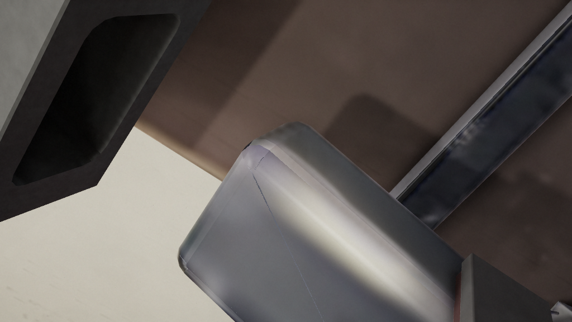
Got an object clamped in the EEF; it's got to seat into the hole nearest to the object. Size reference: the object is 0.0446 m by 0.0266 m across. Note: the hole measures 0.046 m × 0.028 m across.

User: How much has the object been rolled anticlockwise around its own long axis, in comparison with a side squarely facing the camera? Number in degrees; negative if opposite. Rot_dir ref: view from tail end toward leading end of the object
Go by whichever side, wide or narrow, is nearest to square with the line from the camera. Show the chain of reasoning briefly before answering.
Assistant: Across its leading end, its midline runs from (195, 238) to (270, 126)
Square to the camera, that would run from (174, 247) to (285, 125)
So it's rolled about 36° anticlockwise
Answer: 36

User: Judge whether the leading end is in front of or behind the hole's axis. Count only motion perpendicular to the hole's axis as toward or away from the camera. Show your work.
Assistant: Leading end at (230, 185), hole at (97, 101)
Gap along the axis ≈ 27.0 mm
Pushed straight in, it lands at (158, 112)
Its miss has a component of 49.1 px away from the viewer
Scale that way ≈ 1.72 px/mm
Offset = 49.1 / 1.72 = 28.5 mm
Answer: behind

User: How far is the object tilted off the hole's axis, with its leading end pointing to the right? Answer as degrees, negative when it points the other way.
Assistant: -3

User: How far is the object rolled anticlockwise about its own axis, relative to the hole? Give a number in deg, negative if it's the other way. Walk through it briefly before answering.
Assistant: Across its leading end, its midline runs from (195, 238) to (270, 126)
Matched to the hole, that would run from (193, 239) to (272, 125)
So it's rolled about 3° anticlockwise
Answer: 3

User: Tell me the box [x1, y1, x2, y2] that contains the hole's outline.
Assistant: [4, 12, 188, 191]

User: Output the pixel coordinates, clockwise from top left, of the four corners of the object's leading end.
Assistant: (245, 139), (292, 114), (219, 222), (169, 256)

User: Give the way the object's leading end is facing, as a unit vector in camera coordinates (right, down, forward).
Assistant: [-0.74, -0.65, 0.17]

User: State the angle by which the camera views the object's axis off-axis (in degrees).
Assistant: 78°

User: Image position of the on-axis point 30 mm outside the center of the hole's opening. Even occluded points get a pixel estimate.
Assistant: (193, 200)

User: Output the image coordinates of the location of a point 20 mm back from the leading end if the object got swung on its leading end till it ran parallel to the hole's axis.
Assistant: (287, 243)
